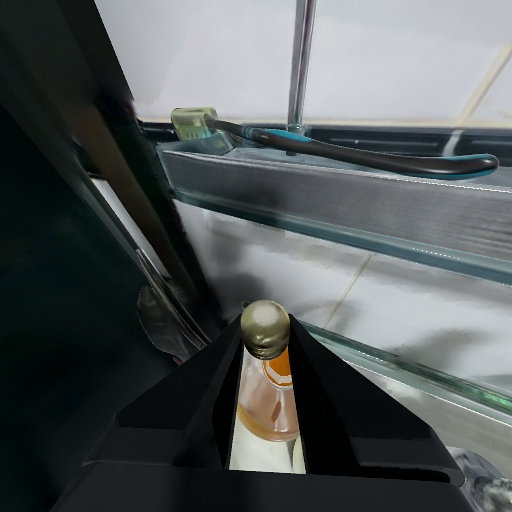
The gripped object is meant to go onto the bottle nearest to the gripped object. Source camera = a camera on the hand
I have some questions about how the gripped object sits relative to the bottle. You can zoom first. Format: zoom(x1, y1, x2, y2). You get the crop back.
zoom(200, 290, 330, 420)
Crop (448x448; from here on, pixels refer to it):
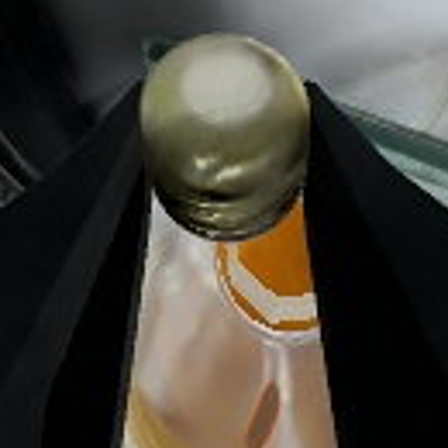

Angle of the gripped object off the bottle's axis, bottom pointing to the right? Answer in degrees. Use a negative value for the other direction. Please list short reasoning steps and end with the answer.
Bottom at x=226, y=153
10 mm back along its center line: x=226, y=130
If it were straight, that would be at x=226, y=131
The difference has a component of 0.6 px to the left
At about 5.94 px/mm, that's 0.6 / 5.94 = 0.1 mm
Its top leans asin(0.1 / 10) = 1° that way, so its bottom points to the right
So: 1

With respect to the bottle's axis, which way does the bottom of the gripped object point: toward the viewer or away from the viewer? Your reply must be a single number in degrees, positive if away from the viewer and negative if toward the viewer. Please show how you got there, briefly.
If it were straight, the gripped object would be seen about 20° from end-on
It's seen about 20° from end-on
Its top leans 20 - 20 = 0°
So: 0

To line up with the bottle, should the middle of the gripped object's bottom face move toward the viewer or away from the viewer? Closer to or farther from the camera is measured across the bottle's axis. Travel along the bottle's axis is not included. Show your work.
Bottom at x=226, y=153, bottle at x=290, y=227
Gap along the axis ≈ 5.2 mm
Pushed straight on, it lands at x=226, y=163
Its miss has a component of 48.4 px away from the viewer
Scale that way ≈ 5.93 px/mm
Offset = 48.4 / 5.93 = 8.2 mm
So: toward

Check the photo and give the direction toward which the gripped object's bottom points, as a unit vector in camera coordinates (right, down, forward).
[0.04, 0.71, 0.70]

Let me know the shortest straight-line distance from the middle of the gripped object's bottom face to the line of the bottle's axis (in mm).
15.2 mm
